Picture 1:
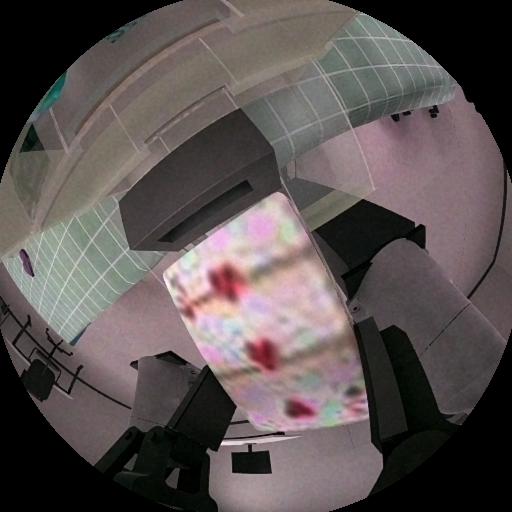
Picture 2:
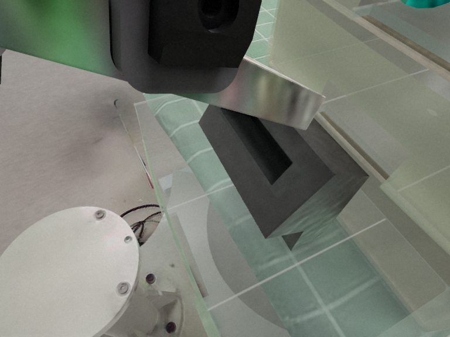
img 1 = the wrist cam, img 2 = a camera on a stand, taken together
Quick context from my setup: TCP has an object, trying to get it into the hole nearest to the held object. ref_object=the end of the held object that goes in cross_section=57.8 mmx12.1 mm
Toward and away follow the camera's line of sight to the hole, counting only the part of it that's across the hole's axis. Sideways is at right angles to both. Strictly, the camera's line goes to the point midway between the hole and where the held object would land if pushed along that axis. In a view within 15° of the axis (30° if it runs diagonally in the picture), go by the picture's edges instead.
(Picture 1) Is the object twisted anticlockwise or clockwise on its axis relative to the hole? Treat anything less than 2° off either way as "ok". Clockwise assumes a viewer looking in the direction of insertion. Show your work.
Across its leading end, its midline runs from (171, 270) to (282, 192)
Matched to the hole, that would run from (162, 272) to (285, 197)
So it's rolled about 13° anticlockwise
Final answer: Anticlockwise

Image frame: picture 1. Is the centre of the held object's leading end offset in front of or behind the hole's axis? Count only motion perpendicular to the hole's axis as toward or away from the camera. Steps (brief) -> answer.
Picture 1: leading end at (215, 238), hole at (203, 214)
Picture 2: leading end at (265, 83), hole at (251, 132)
Let g be the gap along the axis, d the offset away from picture 1's camera, and s the offset to the right in picture 1
s ≈ 0.3 mm
In picture 1 it looks 9.4 mm out along the axis: 0.91 g + 0.41 d = 9.4
In picture 2 it looks -19.8 mm across the axis (down is positive): 0.6 d + 0.8 s = -19.8
Solving: g = 25.4 mm, d = -33.4 mm
Final answer: In front
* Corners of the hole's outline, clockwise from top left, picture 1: (156, 241), (246, 179), (253, 190), (172, 242)
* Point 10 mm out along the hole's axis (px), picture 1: (210, 229)
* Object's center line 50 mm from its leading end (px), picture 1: (278, 360)
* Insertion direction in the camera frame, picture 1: [-0.46, -0.88, 0.09]
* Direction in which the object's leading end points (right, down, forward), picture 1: [-0.45, -0.89, 0.10]
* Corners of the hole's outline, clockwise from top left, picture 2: (233, 87), (292, 162), (271, 185), (220, 109)
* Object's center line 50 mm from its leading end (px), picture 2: (146, 35)
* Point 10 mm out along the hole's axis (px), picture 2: (238, 129)
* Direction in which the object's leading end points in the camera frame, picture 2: [0.75, 0.06, 0.66]
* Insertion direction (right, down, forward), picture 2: [0.75, 0.04, 0.66]
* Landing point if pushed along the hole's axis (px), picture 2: (301, 97)
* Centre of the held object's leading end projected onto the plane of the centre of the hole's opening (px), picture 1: (190, 184)

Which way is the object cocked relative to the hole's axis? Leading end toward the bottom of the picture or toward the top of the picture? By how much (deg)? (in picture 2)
Down, 1°
